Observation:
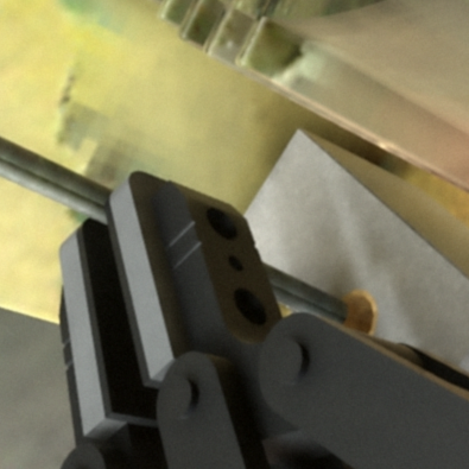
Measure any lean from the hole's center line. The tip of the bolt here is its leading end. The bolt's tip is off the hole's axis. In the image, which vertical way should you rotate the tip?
Up
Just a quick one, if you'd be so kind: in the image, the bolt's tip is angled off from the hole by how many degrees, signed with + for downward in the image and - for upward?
+4°
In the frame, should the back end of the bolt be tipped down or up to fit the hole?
down
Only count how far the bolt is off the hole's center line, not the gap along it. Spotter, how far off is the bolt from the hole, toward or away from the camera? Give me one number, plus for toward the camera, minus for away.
-5 mm
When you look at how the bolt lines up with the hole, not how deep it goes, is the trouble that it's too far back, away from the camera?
Yes
